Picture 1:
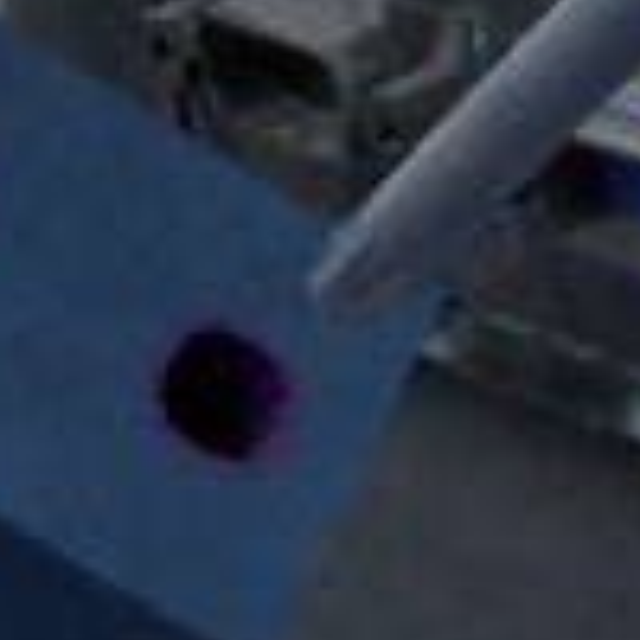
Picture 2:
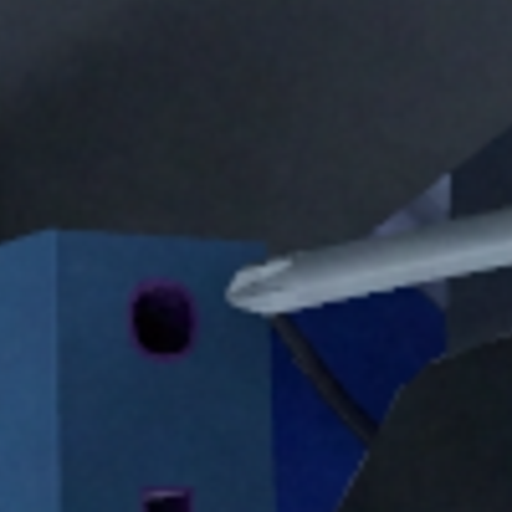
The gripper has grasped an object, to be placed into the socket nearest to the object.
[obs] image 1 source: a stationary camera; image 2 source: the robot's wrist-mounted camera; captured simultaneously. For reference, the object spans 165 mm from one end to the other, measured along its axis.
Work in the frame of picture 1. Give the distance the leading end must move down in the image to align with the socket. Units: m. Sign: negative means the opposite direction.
0.0004
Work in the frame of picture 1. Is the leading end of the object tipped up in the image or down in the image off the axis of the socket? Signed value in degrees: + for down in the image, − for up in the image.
2
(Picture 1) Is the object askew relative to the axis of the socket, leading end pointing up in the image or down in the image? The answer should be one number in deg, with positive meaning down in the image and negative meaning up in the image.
2
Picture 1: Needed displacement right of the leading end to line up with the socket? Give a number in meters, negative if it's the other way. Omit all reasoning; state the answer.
-0.0006
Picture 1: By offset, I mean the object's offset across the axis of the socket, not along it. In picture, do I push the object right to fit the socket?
No
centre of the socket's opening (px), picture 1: [224, 394]
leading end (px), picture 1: [327, 310]
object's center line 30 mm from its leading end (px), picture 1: [586, 48]
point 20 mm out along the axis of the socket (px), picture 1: [395, 248]
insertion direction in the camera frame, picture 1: [-0.32, 0.28, 0.91]
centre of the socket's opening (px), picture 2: [163, 320]
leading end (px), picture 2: [232, 294]
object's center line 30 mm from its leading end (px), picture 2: [461, 246]
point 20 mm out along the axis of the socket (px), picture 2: [308, 281]
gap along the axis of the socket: 0.0107 m
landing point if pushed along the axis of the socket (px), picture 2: [156, 315]
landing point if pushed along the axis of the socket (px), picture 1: [237, 387]
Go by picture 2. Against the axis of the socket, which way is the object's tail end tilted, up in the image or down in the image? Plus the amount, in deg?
down, 2°
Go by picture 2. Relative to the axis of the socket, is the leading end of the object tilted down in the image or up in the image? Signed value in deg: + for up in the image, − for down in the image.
2
